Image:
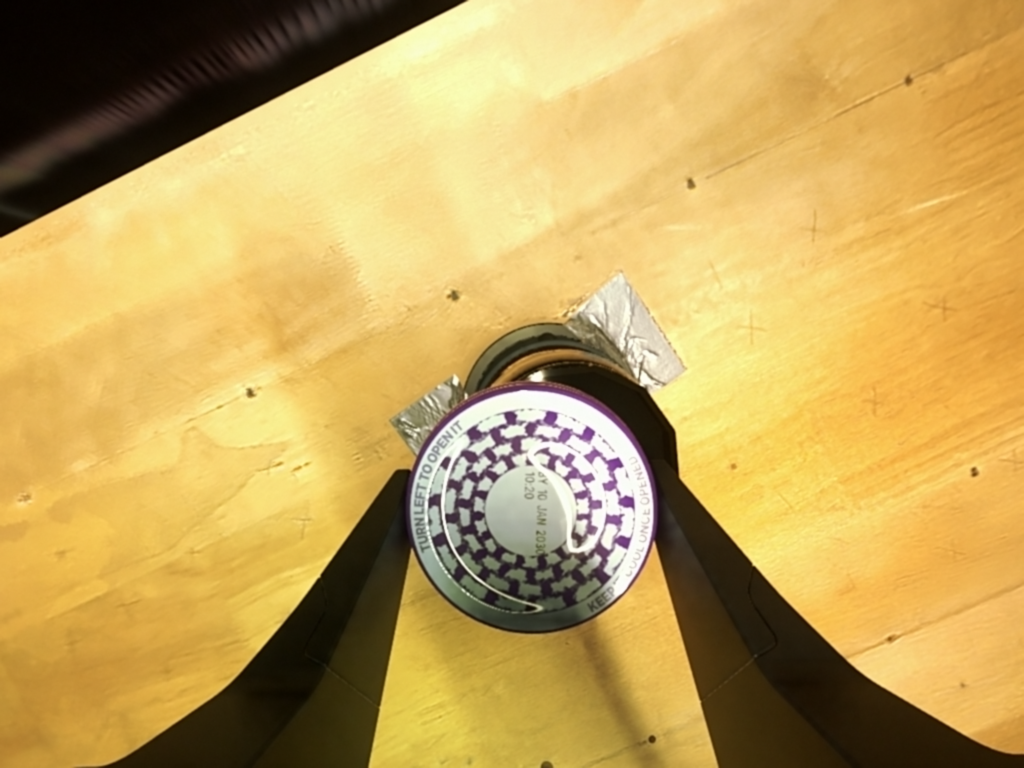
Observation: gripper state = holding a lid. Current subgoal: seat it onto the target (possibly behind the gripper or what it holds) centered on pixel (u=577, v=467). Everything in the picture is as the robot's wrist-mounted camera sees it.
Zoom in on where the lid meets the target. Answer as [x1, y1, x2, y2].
[330, 258, 840, 768]
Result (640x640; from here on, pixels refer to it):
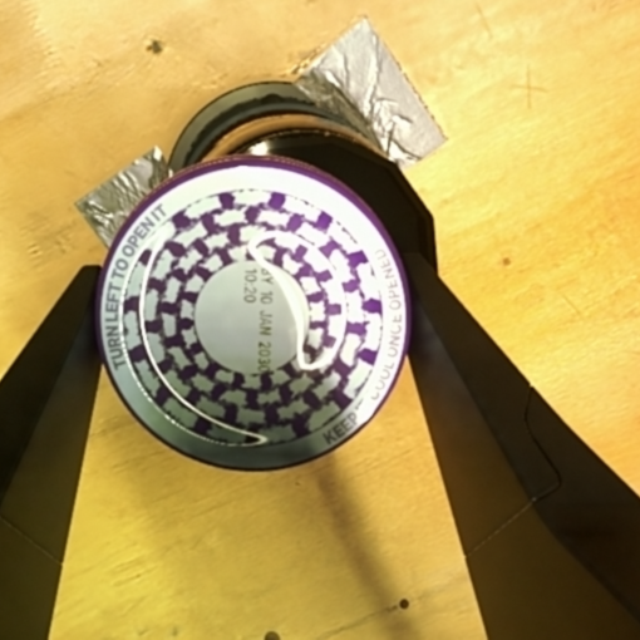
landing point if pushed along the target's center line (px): (250, 295)
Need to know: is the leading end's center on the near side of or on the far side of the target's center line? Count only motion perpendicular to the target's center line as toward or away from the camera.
far side
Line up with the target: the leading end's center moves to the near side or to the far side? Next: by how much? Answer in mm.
3.8 mm to the near side
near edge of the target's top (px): (276, 137)
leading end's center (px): (251, 307)
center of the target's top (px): (310, 262)
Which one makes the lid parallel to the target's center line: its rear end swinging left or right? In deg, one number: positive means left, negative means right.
0
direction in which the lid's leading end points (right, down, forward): [0.03, -0.03, 1.00]
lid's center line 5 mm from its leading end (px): (251, 314)
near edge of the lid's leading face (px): (209, 159)
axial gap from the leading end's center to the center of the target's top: 8.4 mm
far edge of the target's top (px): (344, 384)
